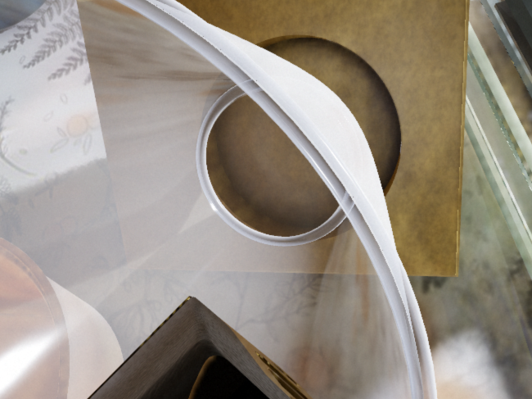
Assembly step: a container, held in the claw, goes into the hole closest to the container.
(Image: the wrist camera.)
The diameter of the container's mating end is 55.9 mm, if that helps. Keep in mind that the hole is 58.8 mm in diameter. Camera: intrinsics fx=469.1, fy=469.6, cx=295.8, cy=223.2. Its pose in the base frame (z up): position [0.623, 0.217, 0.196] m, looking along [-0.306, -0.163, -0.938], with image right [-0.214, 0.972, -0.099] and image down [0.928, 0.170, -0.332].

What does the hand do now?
Swing the container's back end 2° toward the top of the picture, pivoting on its leading end. Shift the container 4.8 mm to the right and 5.4 mm toward the top of the picture. Then slide it straight in.
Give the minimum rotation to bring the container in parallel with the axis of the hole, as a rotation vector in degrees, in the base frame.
[-1, -2, 1]
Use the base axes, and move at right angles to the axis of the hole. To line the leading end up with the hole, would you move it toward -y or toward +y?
+y
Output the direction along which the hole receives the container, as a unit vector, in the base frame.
[-0.62, 0.00, -0.78]
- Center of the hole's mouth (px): (296, 145)
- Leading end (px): (277, 165)
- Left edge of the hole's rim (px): (200, 141)
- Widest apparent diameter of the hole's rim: 208 px
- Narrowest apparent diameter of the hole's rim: 199 px
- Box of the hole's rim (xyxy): [200, 34, 401, 241]
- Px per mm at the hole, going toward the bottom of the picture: 3.5
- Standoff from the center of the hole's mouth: 3.1 mm
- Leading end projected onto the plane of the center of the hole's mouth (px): (280, 163)
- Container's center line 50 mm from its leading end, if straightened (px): (211, 218)
